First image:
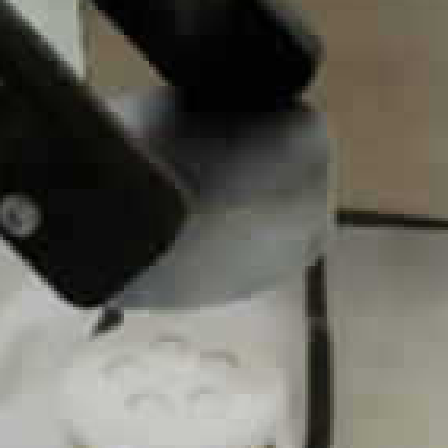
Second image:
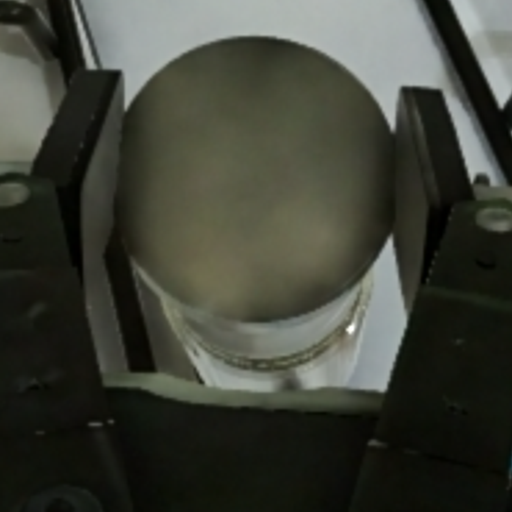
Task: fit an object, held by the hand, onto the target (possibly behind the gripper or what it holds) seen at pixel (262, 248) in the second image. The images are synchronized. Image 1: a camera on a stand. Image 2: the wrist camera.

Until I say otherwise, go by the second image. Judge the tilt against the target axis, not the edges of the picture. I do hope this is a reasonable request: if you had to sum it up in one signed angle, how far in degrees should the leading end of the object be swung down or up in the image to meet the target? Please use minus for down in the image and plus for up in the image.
-4°
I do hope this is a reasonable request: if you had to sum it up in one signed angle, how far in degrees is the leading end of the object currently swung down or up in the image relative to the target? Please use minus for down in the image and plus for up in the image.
+4°
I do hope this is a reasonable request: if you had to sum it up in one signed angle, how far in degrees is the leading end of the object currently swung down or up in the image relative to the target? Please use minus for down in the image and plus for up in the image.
+4°
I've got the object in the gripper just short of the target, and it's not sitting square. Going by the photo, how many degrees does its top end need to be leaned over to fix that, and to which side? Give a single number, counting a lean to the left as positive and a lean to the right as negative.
4°
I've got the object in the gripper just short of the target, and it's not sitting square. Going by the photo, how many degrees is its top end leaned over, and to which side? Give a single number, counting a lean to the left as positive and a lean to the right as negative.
-4°
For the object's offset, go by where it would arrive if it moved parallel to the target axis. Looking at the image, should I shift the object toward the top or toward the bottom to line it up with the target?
Shift it toward the bottom of the image.
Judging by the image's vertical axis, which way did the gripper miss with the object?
Up
